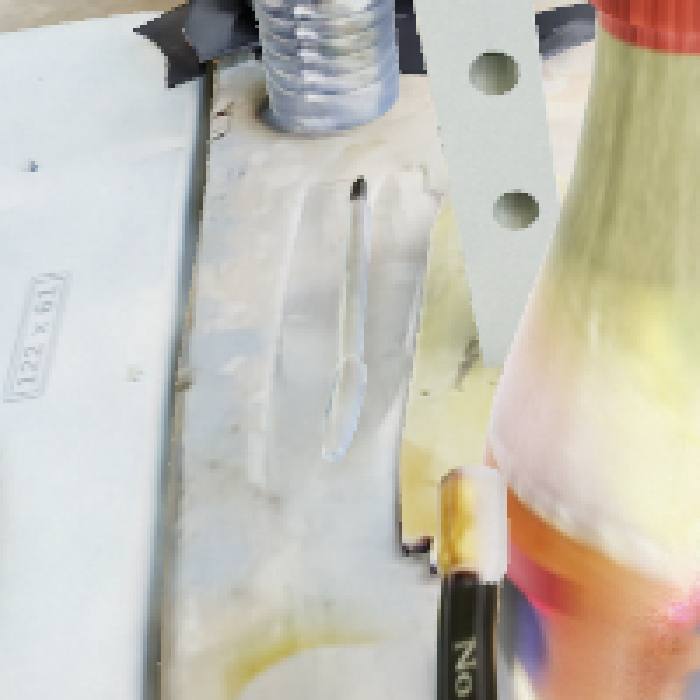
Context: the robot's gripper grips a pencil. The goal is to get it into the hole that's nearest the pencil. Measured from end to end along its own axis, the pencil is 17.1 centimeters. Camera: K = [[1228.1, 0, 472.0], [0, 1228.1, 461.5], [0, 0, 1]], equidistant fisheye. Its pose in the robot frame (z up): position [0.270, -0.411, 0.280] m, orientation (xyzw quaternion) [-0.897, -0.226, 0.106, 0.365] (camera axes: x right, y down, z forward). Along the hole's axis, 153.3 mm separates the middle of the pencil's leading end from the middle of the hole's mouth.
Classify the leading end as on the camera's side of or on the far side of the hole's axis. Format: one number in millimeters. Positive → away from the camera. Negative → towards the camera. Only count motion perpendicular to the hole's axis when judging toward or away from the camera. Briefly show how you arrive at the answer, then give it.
Leading end at [472, 482], hole at [494, 73]
Gap along the axis ≈ 153.3 mm
Pushed straight in, it lands at [464, 73]
Its miss has a component of 1.3 px towards the camera
Scale that way ≈ 3.23 px/mm
Offset = 1.3 / 3.23 = 0.4 mm
=> -0.4
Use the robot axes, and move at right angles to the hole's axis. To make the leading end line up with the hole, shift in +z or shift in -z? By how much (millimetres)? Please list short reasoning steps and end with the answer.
Move right ≈ 8.2 mm, along [0.87, 0.50, 0.01]
Move away from the camera ≈ 0.4 mm, along [0.01, 0.01, -1.00]
z: 8.2 × 0.01 + 0.4 × -1.0 = -0.3 mm
=> -z, 0.3 mm
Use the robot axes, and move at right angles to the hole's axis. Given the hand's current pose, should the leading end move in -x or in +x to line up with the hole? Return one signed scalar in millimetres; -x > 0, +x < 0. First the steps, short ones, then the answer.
Move right ≈ 8.2 mm, along [0.87, 0.50, 0.01]
Move away from the camera ≈ 0.4 mm, along [0.01, 0.01, -1.00]
x: 8.2 × 0.87 + 0.4 × 0.01 = 7.1 mm
=> -7.1
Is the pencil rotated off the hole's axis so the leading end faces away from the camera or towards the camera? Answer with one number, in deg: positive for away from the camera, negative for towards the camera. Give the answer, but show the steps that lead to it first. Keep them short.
If it were straight, the pencil would be seen about 46° from end-on
It's seen about 50° from end-on
Its back end leans 50 - 46 = 4° away from the camera, so its leading end points towards the camera
=> -4
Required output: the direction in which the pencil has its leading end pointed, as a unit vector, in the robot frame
[-0.51, 0.86, 0.07]
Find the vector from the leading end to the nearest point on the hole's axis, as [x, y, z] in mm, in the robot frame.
[7.1, 4.1, -0.3]
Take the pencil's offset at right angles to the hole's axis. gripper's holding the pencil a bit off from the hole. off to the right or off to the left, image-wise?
to the left
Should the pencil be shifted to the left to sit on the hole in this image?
No
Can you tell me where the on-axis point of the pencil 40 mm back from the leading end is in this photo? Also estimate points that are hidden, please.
[481, 680]
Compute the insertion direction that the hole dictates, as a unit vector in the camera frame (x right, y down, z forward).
[-0.01, -0.71, 0.70]
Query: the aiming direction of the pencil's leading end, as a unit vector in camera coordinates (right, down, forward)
[-0.03, -0.75, 0.66]
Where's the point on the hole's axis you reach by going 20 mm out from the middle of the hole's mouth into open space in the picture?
[496, 108]
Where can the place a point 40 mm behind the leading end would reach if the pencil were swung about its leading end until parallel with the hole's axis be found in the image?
[476, 671]
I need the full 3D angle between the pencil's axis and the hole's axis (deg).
4°
